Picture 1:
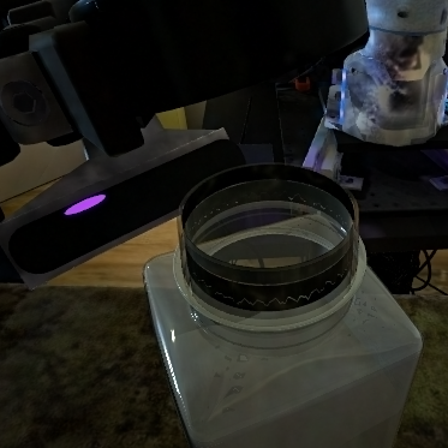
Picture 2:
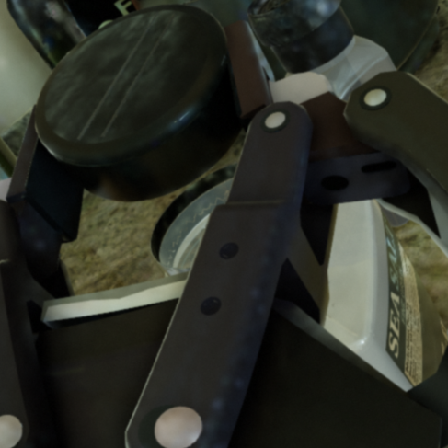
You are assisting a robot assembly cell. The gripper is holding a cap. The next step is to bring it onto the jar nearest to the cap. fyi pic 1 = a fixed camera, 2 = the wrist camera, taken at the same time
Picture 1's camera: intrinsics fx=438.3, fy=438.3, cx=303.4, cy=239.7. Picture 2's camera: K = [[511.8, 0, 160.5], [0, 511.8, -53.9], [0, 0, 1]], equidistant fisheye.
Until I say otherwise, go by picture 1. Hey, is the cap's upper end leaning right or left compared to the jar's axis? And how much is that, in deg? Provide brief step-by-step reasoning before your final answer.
Leading end at (243, 68)
10 mm back along its center line: (225, 17)
If it were straight, that would be at (239, 16)
The difference has a component of 14.3 px left
At about 5.04 px/mm, that's 14.3 / 5.04 = 2.8 mm
Its upper end leans asin(2.8 / 10) = 16° that way, so its leading end points right
Final answer: left, 16°
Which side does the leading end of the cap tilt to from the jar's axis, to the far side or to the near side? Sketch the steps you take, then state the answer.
If it were straight, the cap would be seen about 71° from end-on
It's seen about 84° from end-on
Its upper end leans 84 - 71 = 13° to the far side, so its leading end points to the near side
Final answer: near side
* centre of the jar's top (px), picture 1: (268, 208)
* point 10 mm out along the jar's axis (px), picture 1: (267, 176)
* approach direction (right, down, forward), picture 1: [-0.01, 0.76, 0.65]
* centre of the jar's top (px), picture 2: (214, 211)
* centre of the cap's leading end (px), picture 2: (156, 119)
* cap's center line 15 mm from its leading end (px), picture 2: (130, 82)
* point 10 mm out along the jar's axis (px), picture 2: (197, 189)
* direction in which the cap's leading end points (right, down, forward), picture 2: [0.43, 0.81, 0.40]
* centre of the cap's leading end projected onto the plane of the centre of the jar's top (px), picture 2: (224, 211)
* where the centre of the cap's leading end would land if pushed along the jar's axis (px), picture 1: (253, 209)
